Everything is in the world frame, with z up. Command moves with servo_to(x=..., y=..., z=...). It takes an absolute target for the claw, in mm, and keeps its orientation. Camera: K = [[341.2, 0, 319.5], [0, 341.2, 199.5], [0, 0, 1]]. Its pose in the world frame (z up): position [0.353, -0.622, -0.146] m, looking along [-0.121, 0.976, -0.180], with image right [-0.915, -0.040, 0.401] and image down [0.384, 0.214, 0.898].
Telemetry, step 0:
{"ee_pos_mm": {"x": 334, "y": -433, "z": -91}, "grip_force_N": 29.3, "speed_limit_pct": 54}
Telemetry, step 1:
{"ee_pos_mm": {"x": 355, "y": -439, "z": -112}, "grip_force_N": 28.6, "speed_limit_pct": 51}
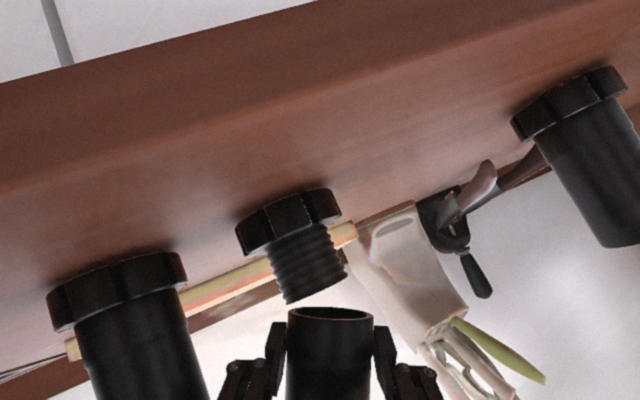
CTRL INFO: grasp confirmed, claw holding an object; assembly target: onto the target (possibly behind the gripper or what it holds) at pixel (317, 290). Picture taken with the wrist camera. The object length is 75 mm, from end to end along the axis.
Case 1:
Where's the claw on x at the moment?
355

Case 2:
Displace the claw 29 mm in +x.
servo_to(x=384, y=-439, z=-112)
